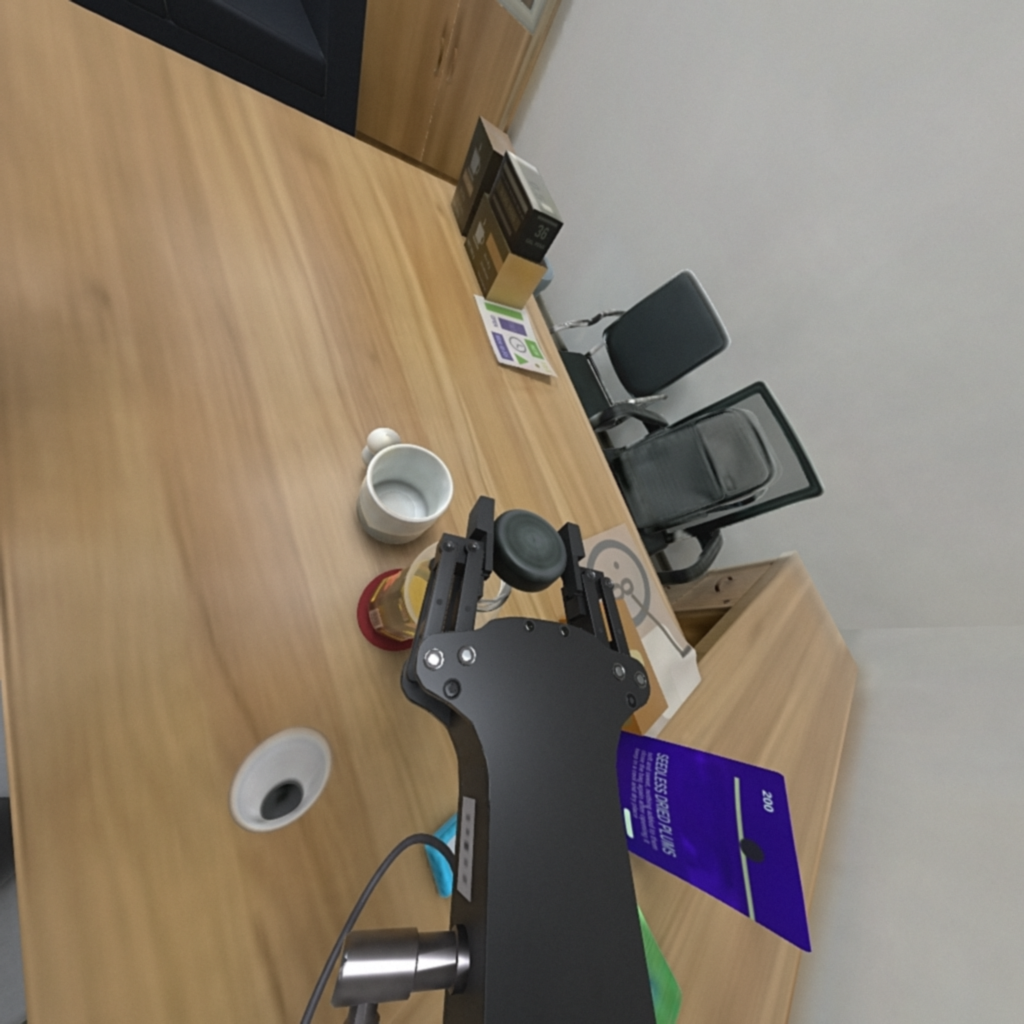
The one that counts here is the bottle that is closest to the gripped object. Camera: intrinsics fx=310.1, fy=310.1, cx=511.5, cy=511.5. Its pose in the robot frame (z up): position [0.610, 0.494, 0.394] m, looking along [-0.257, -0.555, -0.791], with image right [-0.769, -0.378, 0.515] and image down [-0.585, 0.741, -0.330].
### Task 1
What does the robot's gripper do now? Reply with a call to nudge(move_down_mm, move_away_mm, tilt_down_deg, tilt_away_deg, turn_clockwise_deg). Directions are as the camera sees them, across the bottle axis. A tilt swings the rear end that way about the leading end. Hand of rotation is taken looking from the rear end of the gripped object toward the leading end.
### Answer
nudge(2.9, 0.9, 17, -7, 0)
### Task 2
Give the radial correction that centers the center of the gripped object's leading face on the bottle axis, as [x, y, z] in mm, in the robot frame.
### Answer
[-2.8, 1.1, 0.0]
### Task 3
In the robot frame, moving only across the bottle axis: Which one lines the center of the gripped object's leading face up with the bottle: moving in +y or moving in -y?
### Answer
+y
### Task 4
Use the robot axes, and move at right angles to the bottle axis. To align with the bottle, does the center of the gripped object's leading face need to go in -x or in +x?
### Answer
-x
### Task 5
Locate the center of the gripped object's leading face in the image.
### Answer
(520, 554)
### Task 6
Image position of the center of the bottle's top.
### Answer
(490, 572)
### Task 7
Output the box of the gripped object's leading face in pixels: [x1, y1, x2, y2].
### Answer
[483, 520, 555, 593]
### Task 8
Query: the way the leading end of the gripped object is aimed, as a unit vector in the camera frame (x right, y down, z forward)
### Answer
[-0.48, 0.60, 0.64]
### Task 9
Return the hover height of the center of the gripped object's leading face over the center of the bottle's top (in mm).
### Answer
37.2 mm
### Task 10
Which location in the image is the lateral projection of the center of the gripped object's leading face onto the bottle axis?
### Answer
(524, 559)
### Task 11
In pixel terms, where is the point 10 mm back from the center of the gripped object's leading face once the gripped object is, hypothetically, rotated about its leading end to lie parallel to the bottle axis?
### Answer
(532, 549)
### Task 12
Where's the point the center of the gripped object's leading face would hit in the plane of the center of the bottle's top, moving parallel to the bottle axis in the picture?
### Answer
(487, 568)
